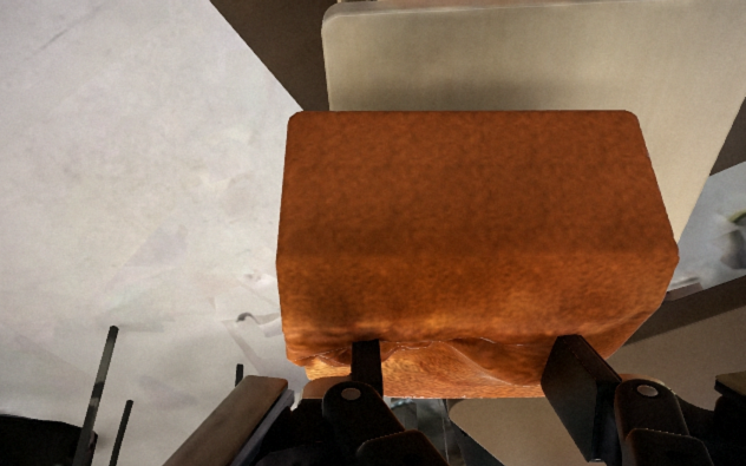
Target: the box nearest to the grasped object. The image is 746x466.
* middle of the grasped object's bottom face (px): [439, 206]
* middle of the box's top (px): [520, 192]
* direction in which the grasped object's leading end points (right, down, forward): [-0.01, -0.87, 0.49]
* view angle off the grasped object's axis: 58°
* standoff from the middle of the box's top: 17.4 mm
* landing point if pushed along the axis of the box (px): [435, 177]

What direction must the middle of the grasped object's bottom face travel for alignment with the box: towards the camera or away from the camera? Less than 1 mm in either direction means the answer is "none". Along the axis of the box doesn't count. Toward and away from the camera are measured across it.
away

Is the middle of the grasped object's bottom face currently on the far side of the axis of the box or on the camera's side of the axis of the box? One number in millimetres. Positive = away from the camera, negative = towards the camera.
-18.1

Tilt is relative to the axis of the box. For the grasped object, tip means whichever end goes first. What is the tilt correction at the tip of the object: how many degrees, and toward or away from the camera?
16° away from the camera

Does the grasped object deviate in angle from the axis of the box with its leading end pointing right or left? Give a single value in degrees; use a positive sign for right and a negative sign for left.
4

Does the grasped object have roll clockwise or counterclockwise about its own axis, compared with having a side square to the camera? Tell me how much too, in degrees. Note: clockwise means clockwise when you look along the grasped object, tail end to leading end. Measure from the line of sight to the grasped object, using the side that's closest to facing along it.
clockwise, 10°

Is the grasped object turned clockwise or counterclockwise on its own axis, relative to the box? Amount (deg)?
clockwise, 4°

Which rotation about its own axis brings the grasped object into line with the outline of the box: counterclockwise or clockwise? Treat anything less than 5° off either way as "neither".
neither
